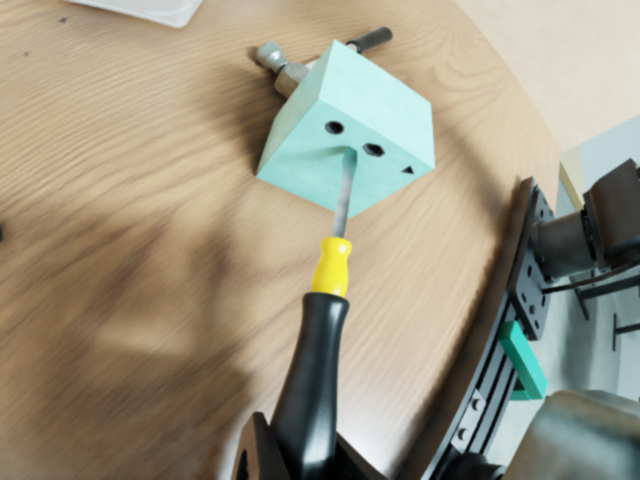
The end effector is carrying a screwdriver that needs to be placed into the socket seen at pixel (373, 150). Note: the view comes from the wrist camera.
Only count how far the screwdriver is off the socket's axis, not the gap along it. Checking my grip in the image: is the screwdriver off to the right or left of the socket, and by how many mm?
Left, 9.9 mm

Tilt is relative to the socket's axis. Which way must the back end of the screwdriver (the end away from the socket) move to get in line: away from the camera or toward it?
Toward it
